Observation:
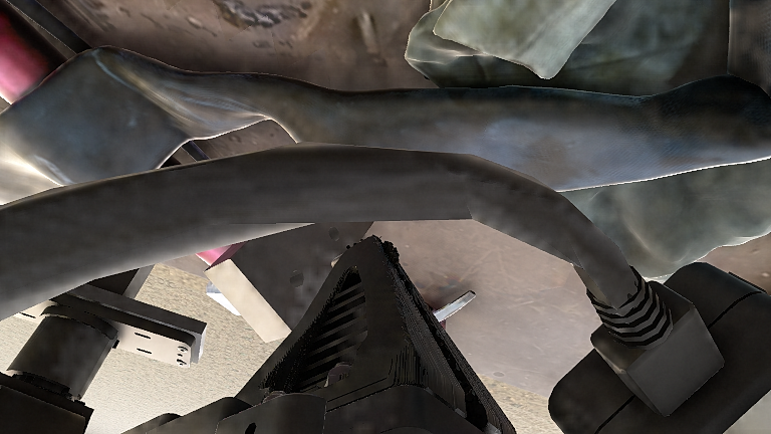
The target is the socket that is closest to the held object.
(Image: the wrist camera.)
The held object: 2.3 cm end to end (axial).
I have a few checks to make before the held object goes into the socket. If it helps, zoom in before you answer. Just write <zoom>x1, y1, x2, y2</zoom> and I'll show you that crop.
<zoom>270, 230, 380, 340</zoom>
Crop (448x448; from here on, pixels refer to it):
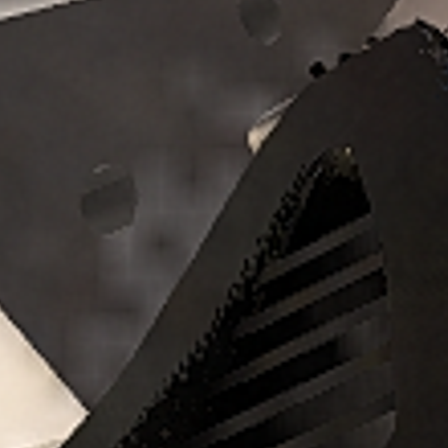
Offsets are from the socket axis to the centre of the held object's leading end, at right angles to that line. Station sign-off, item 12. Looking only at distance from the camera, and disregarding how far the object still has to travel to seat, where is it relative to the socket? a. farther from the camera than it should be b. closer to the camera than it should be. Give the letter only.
a
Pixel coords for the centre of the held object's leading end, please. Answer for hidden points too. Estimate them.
(262, 139)
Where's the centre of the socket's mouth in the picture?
(110, 200)
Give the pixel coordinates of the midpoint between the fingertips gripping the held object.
(394, 77)
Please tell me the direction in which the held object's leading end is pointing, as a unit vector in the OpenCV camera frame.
[-0.73, 0.32, 0.60]
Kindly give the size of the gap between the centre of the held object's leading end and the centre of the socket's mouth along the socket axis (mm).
20 mm
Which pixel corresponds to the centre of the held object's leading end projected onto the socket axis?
(248, 145)
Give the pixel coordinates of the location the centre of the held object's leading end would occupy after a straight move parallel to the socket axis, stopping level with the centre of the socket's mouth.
(125, 194)
